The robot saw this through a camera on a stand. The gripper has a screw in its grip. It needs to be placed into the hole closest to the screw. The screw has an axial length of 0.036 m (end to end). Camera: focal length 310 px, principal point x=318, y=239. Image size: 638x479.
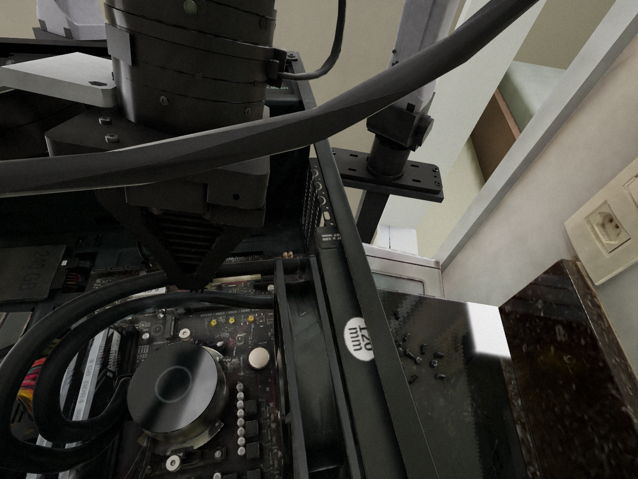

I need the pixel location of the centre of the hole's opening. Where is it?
x=275, y=270
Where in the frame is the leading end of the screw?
x=261, y=276
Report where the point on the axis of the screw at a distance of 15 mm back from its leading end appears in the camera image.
x=236, y=278
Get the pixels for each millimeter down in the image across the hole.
1.6
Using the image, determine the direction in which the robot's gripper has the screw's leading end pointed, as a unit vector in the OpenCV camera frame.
[0.98, -0.08, 0.20]
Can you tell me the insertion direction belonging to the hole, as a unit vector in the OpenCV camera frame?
[0.98, -0.07, 0.20]
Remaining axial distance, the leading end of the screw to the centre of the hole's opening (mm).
8.9 mm
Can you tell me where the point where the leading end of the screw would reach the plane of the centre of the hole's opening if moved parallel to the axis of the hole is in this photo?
x=275, y=275
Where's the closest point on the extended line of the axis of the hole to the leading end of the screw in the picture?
x=260, y=271
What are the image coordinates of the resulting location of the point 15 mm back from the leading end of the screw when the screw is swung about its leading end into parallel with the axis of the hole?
x=236, y=278
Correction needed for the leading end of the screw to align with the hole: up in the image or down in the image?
up
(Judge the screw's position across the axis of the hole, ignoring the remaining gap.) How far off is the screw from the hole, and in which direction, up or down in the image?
2.9 mm down
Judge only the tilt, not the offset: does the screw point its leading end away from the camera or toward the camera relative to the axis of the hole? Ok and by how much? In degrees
Unclear from this view: somewhere between 28° toward and 14° away. I'd look again from closer, or from another side.
